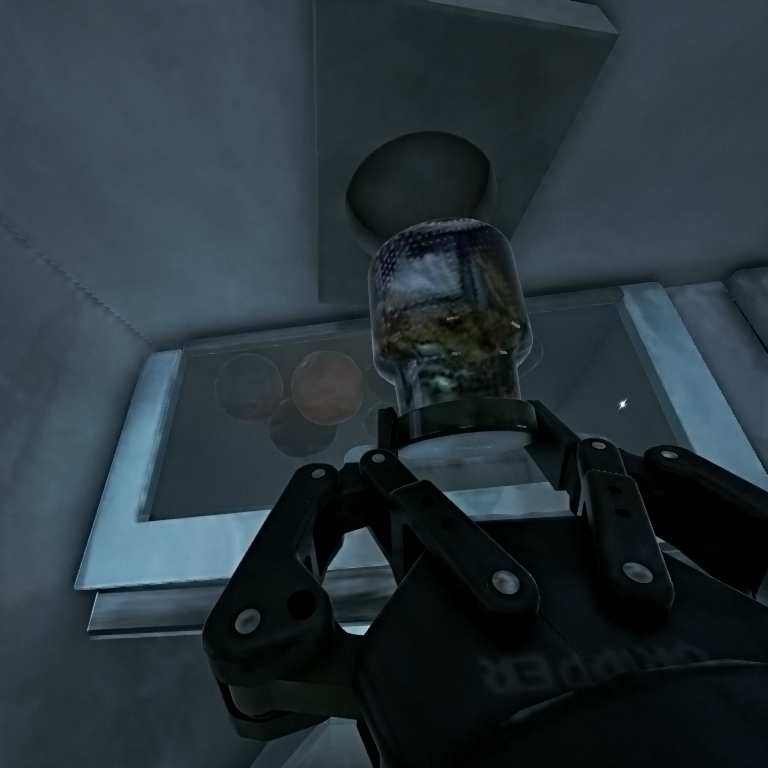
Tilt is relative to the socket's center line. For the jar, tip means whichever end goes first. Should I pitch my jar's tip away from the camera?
Yes.
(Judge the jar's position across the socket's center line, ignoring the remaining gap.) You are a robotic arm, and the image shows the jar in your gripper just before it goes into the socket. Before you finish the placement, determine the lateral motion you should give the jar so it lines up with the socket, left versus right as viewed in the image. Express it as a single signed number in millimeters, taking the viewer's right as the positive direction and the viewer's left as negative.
-4.3 mm
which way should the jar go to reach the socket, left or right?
left
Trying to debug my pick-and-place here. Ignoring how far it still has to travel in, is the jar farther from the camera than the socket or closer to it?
Farther
